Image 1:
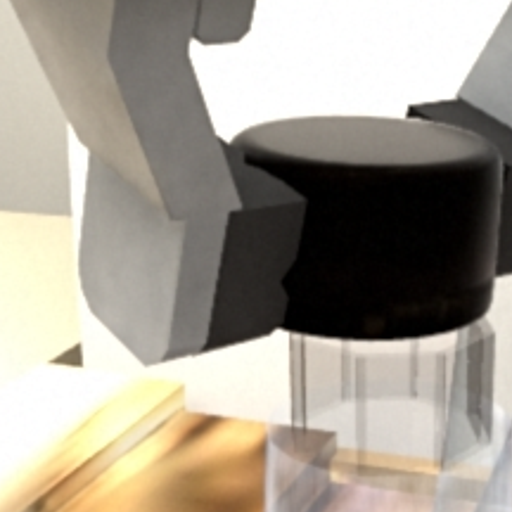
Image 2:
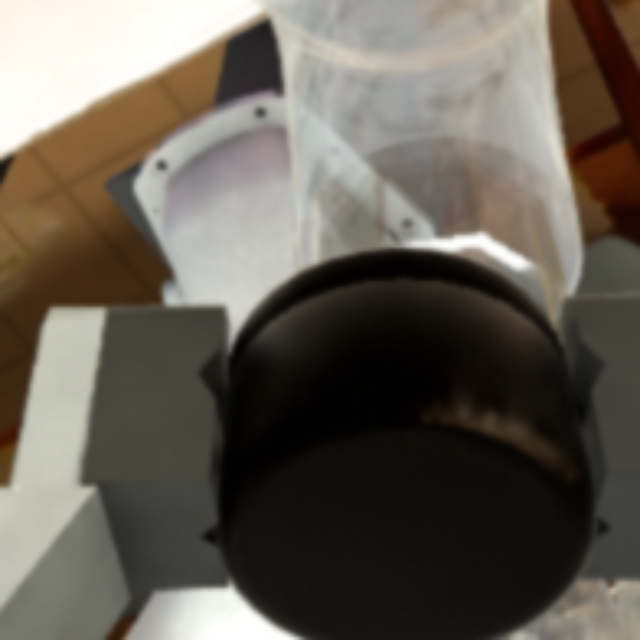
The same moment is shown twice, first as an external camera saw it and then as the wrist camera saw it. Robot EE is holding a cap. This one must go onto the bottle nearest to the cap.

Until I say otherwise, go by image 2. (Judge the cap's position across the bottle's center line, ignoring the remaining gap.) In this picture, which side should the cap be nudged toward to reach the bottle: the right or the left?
It should be nudged toward the right.
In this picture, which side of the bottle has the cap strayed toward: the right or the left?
It has strayed toward the left.
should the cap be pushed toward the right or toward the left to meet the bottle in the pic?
toward the right
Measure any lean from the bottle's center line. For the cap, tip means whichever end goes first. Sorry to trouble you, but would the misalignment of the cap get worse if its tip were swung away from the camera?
No
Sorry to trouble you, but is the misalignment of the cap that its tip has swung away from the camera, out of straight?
No
